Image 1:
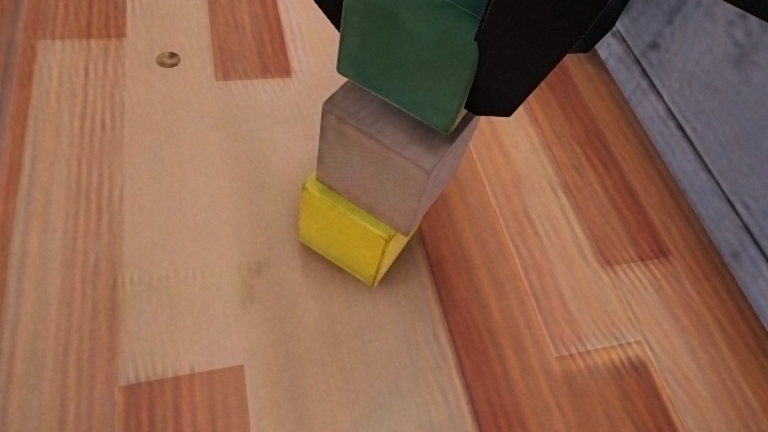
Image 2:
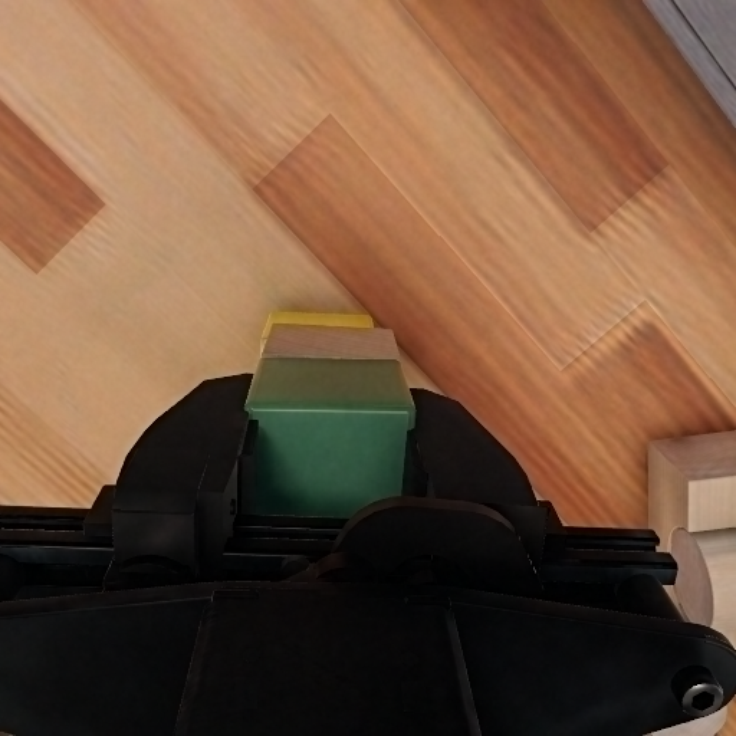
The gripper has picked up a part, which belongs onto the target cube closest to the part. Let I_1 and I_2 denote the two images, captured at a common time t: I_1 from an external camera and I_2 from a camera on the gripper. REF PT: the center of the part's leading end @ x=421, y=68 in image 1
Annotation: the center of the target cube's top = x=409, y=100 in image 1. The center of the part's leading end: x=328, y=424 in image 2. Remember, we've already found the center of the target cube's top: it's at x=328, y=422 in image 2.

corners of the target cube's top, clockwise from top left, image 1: x=320, y=102, x=389, y=39, x=490, y=97, x=432, y=170
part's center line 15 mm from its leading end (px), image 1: x=438, y=12
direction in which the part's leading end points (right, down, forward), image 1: [-0.16, 0.52, 0.84]
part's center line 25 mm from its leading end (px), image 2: x=329, y=477
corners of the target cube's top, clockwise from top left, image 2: x=260, y=353, x=402, y=361, x=392, y=486, x=257, y=480
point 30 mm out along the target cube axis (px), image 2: x=326, y=481
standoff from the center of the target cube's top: 8.2 mm
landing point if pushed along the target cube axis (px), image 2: x=329, y=411
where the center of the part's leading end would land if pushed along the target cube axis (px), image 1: x=414, y=94
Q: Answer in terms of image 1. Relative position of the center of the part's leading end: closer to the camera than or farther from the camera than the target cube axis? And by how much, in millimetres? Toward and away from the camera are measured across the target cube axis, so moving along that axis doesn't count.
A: farther, 2.3 mm
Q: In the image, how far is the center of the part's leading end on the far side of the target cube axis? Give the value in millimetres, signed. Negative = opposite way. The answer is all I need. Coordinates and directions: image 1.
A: +2.3
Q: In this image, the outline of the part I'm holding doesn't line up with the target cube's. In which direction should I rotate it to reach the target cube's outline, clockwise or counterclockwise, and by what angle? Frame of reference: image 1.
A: Clockwise, 1.9°.
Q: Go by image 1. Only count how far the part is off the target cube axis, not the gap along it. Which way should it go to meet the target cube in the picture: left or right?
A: Left
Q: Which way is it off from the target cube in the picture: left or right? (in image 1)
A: Right
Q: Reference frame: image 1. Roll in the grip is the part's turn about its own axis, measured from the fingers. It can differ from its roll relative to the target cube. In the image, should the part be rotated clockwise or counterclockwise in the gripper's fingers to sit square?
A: clockwise
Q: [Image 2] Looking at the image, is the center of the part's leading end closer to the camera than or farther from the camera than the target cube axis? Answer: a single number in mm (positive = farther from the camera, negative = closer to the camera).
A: -2.5
